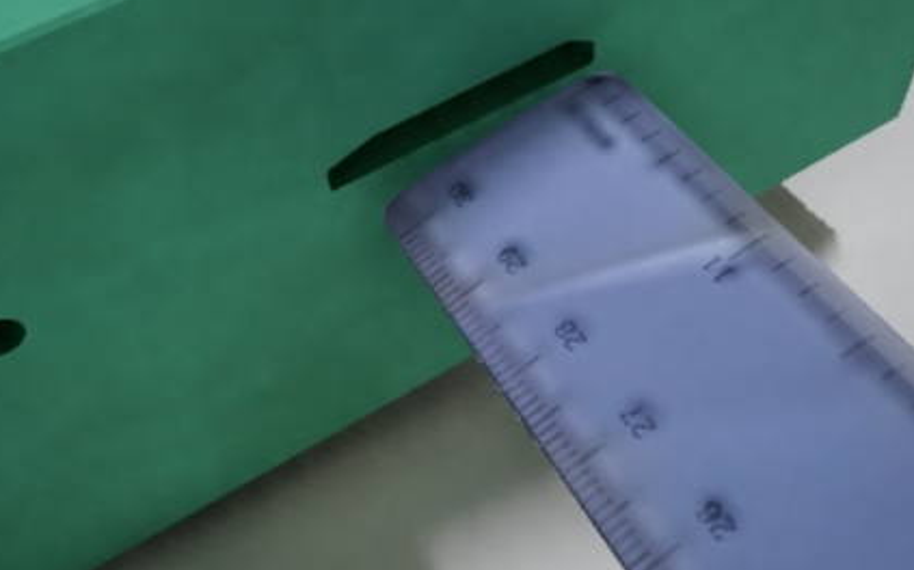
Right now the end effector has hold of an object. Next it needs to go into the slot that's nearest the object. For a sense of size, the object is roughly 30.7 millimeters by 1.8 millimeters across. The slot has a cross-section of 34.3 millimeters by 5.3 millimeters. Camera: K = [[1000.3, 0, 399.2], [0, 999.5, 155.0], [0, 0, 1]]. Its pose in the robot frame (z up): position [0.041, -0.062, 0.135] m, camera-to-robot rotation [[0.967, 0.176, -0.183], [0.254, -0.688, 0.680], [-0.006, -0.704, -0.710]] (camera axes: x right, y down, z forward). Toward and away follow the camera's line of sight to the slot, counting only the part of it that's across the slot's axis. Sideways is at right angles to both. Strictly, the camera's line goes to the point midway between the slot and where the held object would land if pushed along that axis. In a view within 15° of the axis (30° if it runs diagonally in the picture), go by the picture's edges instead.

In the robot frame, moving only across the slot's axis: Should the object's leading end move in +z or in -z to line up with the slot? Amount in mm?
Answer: +z, 3.0 mm
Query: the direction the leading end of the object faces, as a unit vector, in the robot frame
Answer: [-0.67, 0.74, -0.01]
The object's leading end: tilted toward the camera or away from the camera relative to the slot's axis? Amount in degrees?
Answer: away, 1 deg
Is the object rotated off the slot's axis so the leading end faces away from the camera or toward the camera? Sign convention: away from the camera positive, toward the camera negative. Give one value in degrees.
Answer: 1
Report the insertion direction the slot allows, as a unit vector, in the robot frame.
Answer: [-0.69, 0.73, 0.00]
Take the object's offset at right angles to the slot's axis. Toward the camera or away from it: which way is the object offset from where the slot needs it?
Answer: Away
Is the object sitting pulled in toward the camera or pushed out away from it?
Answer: Pushed out away from the camera, 3.5 mm.
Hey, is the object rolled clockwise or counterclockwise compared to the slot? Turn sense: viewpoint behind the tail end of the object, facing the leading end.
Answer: counterclockwise
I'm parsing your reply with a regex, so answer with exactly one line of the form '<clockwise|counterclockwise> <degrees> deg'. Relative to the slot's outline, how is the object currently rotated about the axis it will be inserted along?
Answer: counterclockwise 11 deg
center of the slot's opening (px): [465, 108]
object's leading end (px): [488, 134]
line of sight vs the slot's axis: 52 deg
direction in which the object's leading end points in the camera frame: [-0.47, -0.62, 0.64]
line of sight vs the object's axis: 53 deg
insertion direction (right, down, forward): [-0.48, -0.62, 0.62]
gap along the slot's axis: 2.2 mm
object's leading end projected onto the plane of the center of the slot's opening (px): [478, 123]
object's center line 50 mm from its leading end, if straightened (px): [822, 515]
